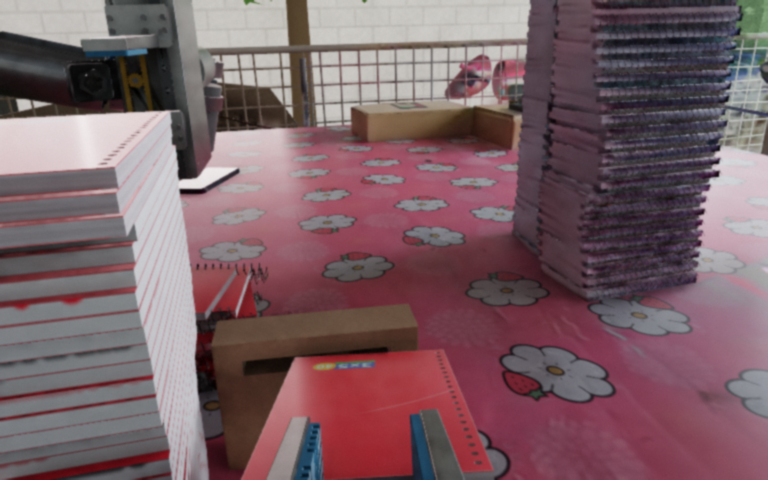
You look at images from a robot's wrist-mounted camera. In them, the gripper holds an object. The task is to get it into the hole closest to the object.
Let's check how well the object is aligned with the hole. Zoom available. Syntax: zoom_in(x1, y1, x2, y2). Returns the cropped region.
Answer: zoom_in(210, 120, 570, 480)
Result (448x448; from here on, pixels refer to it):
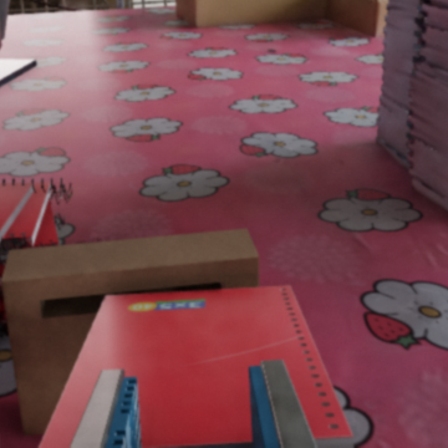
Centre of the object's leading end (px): (198, 296)

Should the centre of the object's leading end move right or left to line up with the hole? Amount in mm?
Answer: 28.1 mm left

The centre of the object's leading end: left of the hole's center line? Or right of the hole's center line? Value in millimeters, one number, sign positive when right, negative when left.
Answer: 28.1

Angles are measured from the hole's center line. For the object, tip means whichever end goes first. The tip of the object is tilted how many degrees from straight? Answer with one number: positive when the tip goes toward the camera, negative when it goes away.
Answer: -14.2°

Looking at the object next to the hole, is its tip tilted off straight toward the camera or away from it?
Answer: Its tip is tilted off away from the camera.
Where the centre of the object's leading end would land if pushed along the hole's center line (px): (193, 275)
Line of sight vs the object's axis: 17.8°

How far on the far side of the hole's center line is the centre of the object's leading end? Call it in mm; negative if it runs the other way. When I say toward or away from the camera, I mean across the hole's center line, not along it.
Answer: -7.2
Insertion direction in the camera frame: [-0.15, -0.33, 0.93]
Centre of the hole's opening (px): (134, 299)
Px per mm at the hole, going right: 2.2

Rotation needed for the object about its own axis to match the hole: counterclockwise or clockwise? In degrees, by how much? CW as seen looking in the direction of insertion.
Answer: 0.2° clockwise
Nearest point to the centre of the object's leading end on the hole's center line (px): (136, 322)
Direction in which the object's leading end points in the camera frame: [-0.02, -0.10, 0.99]
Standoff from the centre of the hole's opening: 18.6 mm
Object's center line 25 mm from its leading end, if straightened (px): (206, 329)
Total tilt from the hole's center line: 15.3°
